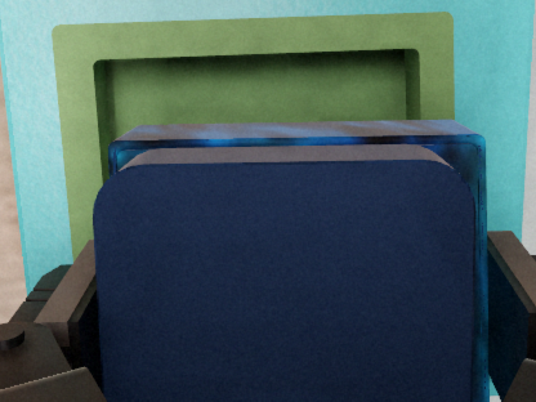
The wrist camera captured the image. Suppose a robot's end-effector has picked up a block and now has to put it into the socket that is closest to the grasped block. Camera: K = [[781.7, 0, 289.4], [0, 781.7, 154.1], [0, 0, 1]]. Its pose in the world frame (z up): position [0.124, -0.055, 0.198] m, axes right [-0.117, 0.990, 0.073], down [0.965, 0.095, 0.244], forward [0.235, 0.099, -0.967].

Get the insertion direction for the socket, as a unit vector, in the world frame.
[0.00, 0.00, -1.00]
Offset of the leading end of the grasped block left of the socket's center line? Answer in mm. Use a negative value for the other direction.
-4.4
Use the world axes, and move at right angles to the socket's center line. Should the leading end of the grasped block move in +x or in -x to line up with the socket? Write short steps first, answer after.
Move right ≈ -4.4 mm, along [-0.29, 0.96, 0.00]
Move away from the camera ≈ -11.2 mm, along [0.96, 0.29, 0.00]
x: -4.4 × -0.29 + -11.2 × 0.96 = -9.5 mm
Answer: -x
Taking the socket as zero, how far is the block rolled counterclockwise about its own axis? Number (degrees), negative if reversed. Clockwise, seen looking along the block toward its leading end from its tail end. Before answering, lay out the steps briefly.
Across its leading end, its midline runs from [141, 278] to [465, 274]
Matched to the socket, that would run from [141, 280] to [465, 272]
So it's rolled about 1° clockwise
Answer: -1
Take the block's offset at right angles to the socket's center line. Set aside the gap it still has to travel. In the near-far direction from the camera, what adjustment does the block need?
Move it nearer the camera.
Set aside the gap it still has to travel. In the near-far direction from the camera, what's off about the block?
It's too far from the camera.
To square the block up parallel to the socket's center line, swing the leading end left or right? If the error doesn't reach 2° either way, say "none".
left
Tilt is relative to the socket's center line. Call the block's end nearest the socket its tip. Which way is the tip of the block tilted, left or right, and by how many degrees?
Right, 3 degrees
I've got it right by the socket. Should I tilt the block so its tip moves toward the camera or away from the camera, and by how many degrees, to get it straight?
Tip toward the camera, 6°
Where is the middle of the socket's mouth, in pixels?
[269, 209]
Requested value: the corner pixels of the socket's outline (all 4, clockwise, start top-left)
[92, 58], [430, 48], [423, 341], [117, 358]
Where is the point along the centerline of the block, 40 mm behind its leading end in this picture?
[307, 356]
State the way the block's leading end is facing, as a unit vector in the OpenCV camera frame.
[0.00, -0.16, 0.99]
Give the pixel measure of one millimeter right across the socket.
4.5
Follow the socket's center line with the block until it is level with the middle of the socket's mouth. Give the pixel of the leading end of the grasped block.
[297, 251]
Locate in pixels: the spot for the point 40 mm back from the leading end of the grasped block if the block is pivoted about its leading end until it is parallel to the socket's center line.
[326, 376]
